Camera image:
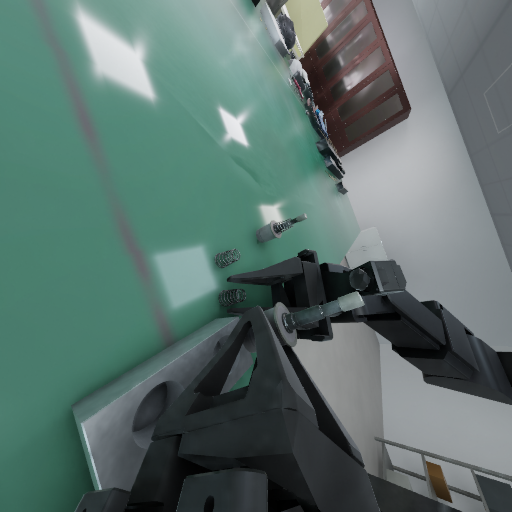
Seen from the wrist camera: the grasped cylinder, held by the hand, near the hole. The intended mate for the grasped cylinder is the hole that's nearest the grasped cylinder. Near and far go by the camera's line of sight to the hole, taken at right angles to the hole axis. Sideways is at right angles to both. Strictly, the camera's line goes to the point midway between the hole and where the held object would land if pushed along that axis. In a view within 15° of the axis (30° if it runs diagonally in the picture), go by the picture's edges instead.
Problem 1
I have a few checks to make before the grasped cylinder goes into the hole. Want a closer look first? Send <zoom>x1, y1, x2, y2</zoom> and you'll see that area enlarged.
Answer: <zoom>140, 230, 380, 470</zoom>
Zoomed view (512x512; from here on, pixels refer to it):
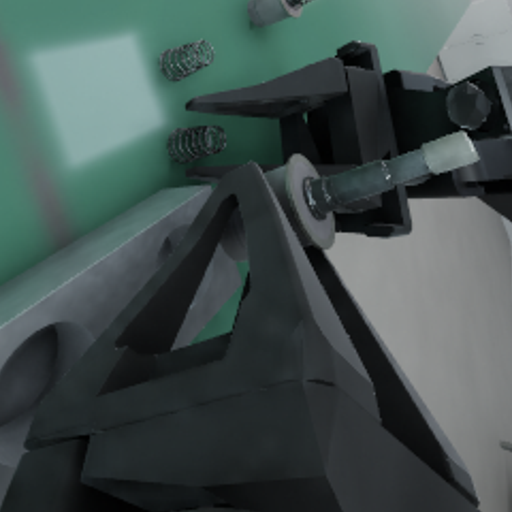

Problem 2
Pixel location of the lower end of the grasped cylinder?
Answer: (234, 225)

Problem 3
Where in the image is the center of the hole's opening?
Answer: (186, 265)

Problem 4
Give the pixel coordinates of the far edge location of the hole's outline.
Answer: (213, 265)

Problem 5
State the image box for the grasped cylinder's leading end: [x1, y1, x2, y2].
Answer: [213, 191, 253, 262]

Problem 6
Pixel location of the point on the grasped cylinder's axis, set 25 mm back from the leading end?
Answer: (293, 205)

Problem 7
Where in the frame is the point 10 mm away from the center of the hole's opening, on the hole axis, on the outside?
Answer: (204, 267)

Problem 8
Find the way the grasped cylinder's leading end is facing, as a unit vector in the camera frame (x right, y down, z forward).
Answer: [-0.81, 0.44, 0.37]

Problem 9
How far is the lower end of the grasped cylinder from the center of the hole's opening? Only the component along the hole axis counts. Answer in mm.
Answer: 23.4 mm

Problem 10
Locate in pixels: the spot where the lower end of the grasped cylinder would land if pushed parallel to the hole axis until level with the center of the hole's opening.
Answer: (191, 225)

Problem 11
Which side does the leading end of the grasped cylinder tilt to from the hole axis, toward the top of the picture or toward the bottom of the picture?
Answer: down

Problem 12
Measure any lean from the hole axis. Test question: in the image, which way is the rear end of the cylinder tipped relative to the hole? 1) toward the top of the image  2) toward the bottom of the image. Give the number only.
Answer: 1

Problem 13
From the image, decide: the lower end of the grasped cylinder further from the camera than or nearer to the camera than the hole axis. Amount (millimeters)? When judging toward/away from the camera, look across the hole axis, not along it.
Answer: 0.7 mm further

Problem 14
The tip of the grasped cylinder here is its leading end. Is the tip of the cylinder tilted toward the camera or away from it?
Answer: toward

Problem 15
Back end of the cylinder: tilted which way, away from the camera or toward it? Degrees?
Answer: Away from the camera, 7.0°

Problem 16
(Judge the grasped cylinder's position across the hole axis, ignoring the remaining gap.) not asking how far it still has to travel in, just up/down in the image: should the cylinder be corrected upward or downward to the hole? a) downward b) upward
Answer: a

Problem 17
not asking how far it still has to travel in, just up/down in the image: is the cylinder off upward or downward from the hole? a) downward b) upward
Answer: b
